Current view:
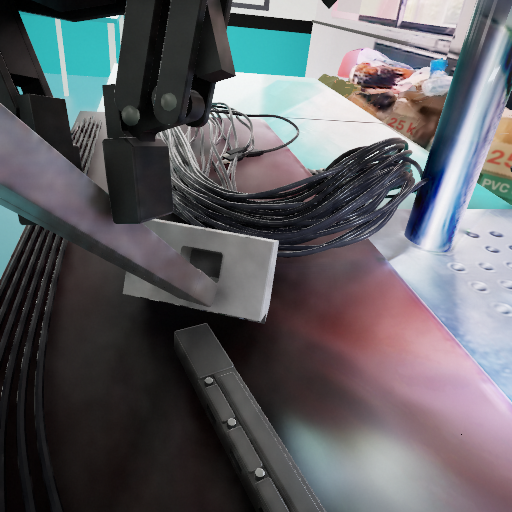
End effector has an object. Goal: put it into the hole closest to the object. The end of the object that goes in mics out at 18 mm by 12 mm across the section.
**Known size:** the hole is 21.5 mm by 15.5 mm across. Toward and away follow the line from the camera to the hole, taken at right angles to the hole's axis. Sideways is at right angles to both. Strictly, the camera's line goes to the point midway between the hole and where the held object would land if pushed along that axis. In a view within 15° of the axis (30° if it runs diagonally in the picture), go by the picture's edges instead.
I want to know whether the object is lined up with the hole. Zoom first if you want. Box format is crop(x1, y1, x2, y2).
crop(110, 210, 260, 360)
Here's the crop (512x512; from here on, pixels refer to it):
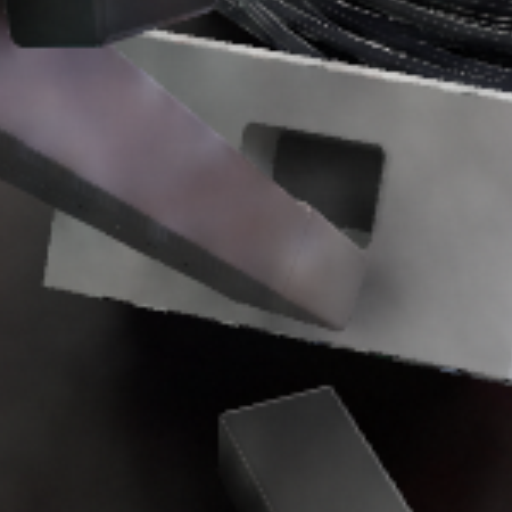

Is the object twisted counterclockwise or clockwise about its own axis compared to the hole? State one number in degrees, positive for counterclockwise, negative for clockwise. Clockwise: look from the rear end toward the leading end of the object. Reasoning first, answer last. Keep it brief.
Across its leading end, its midline runs from [288, 318] to [315, 239]
Matched to the hole, that would run from [291, 319] to [311, 238]
So it's rolled about 5° clockwise
So: -5

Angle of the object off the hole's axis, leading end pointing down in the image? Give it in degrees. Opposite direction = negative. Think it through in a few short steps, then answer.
Leading end at [301, 278]
50 mm back along its center line: [182, 198]
If it were straight, that would be at [177, 340]
The difference has a component of 130.3 px up in the image
At about 8.99 px/mm, that's 130.3 / 8.99 = 14.5 mm
Its rear end leans asin(14.5 / 50) = 17° that way, so its leading end points down in the image
So: 17

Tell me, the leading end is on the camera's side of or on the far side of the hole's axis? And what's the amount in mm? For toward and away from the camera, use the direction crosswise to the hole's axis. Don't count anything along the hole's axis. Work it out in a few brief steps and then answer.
Leading end at [301, 278], hole at [306, 185]
Gap along the axis ≈ 3.3 mm
Pushed straight in, it lands at [308, 275]
Its miss has a component of 31.0 px away from the camera
Scale that way ≈ 6.62 px/mm
Offset = 31.0 / 6.62 = 4.7 mm
So: Far side, 4.7 mm

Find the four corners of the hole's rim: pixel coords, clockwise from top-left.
[244, 120], [386, 146], [369, 251], [228, 224]

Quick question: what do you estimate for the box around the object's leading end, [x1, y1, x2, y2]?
[231, 222, 372, 335]

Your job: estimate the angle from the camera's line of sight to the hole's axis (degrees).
16 degrees

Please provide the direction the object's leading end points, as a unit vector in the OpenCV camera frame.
[0.14, 0.26, 0.96]

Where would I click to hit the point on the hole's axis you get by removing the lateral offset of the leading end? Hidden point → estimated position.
[300, 187]
